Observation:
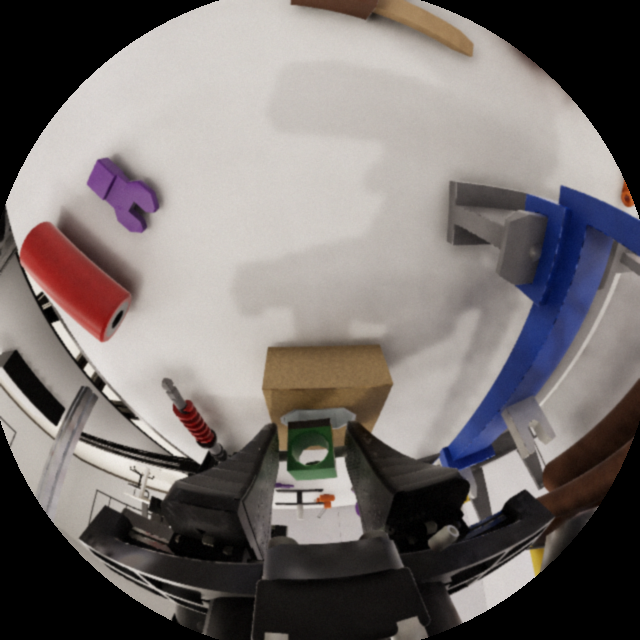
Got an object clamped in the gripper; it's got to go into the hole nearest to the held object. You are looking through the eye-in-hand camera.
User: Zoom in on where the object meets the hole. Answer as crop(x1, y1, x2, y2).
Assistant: crop(250, 360, 410, 520)
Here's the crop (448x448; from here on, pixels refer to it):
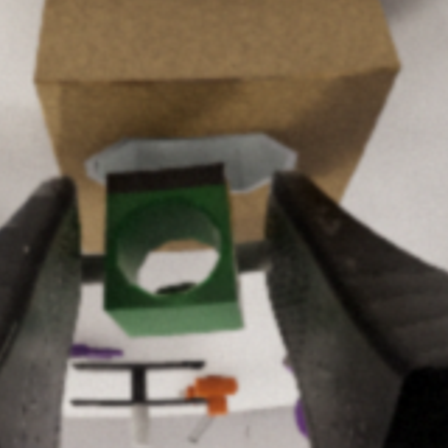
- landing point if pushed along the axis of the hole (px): (172, 174)
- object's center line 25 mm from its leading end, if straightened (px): (178, 310)
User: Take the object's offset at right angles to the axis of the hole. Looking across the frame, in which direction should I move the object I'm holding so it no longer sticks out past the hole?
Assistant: To the right.
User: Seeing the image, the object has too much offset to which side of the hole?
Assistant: The left
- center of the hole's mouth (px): (191, 168)
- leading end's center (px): (172, 190)
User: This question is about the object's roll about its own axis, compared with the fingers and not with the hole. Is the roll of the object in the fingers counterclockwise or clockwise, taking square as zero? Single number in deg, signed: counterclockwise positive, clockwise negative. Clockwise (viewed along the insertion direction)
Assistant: 9
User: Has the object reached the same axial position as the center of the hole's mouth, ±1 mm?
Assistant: no
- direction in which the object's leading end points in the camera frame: [-0.06, -0.59, 0.80]
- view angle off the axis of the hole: 62°
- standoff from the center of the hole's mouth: 4 mm
